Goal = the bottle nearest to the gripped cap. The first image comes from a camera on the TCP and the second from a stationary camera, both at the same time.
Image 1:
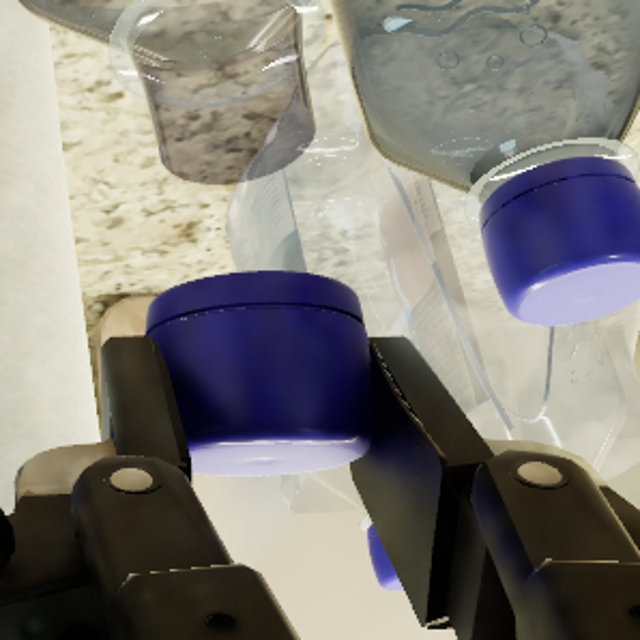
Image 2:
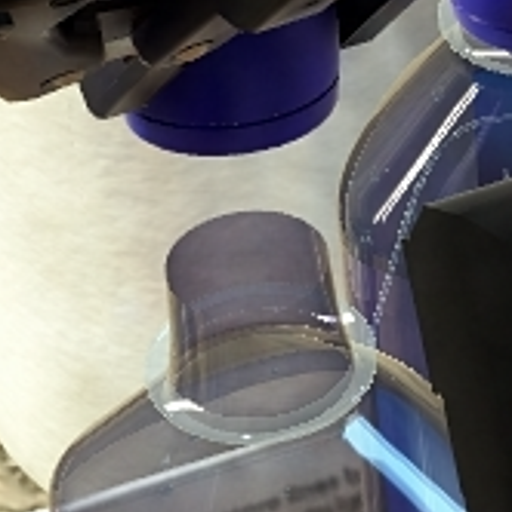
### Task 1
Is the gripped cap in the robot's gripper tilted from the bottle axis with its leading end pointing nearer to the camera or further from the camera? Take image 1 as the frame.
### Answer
Nearer
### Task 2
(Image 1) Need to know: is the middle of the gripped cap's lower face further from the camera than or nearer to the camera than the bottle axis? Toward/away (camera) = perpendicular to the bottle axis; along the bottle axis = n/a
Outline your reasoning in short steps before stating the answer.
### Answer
Image 1: leading end at (251, 302), bottle at (237, 142)
Image 2: leading end at (231, 108), bottle at (247, 262)
Let g be the gap along the axis, d the offset away from image 1's camera, and s the offset to the right in image 1
s ≈ -2.5 mm
In image 1 it looks 21.9 mm out along the axis: 0.84 g + 0.54 d = 21.9
In image 2 it looks 0.7 mm across the axis (right is positive): -0.59 d - 0.8 s = 0.7
Solving: g = 24.7 mm, d = 2.2 mm
=> Further
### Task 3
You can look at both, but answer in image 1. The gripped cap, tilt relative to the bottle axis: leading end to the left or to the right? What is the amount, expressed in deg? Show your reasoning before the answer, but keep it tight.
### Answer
Leading end at (251, 302)
20 mm back along its center line: (260, 446)
If it were straight, that would be at (279, 439)
The difference has a component of 19.9 px to the left
At about 7.65 px/mm, that's 19.9 / 7.65 = 2.6 mm
Its tail end leans asin(2.6 / 20) = 7° that way, so its leading end points to the right
=> 7° right
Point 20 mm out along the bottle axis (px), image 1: (262, 262)
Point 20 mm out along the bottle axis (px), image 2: (232, 150)
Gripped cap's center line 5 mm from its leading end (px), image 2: (227, 75)
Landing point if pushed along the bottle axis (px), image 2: (249, 247)
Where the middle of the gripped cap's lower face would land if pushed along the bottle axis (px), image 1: (222, 154)
